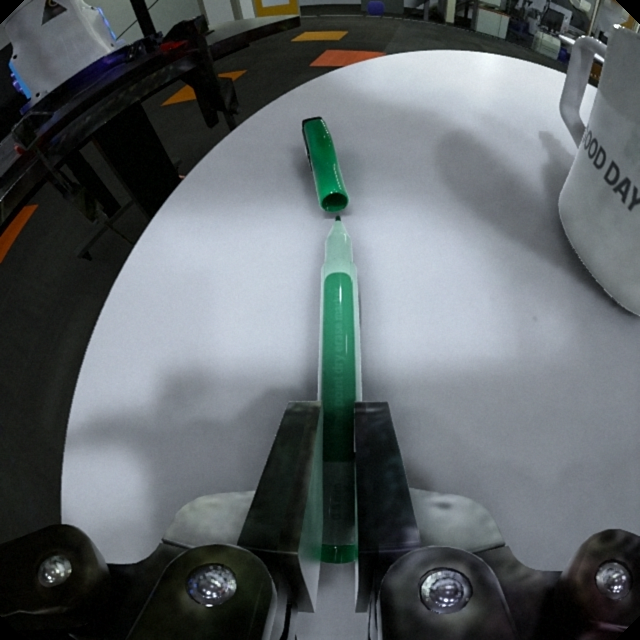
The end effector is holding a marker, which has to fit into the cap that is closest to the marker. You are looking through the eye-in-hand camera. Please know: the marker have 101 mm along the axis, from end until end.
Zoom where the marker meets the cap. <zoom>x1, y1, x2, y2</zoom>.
<zoom>300, 170, 400, 270</zoom>
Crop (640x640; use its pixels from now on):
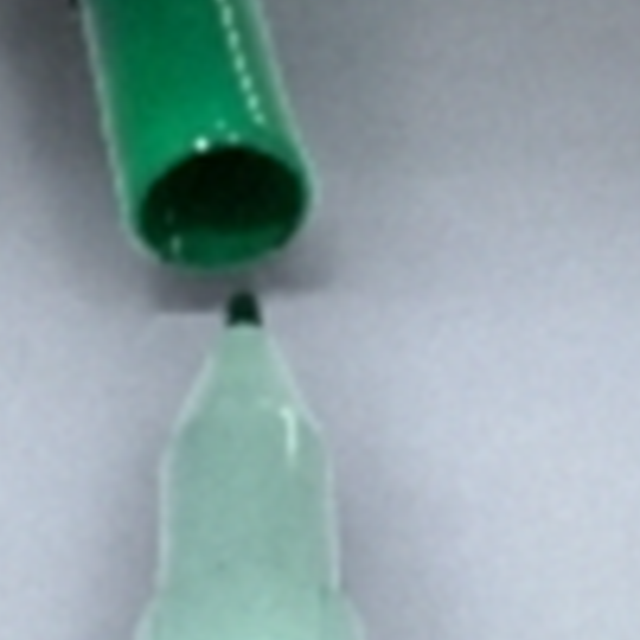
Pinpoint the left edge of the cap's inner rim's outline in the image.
(140, 229)
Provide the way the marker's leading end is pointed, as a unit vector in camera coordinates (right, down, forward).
[0.02, -0.87, 0.49]
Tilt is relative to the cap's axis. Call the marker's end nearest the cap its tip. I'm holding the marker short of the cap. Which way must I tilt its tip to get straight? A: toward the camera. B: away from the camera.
A
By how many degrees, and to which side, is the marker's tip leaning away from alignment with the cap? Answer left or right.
9 degrees, right
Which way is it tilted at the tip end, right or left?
right
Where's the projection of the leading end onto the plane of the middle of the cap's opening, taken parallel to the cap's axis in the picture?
(232, 243)
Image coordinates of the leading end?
(243, 282)
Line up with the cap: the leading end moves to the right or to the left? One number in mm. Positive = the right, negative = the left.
0.0
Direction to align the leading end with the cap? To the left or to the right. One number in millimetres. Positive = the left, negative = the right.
0.0
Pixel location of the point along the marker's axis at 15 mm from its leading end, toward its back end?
(247, 479)
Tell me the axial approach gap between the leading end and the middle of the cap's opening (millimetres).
3.1
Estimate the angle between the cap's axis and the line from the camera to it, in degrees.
45
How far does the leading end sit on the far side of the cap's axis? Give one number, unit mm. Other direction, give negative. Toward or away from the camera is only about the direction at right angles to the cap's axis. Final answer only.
3.0
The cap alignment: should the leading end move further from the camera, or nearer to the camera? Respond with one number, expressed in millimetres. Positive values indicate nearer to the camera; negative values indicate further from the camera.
3.0
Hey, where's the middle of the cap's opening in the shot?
(221, 207)
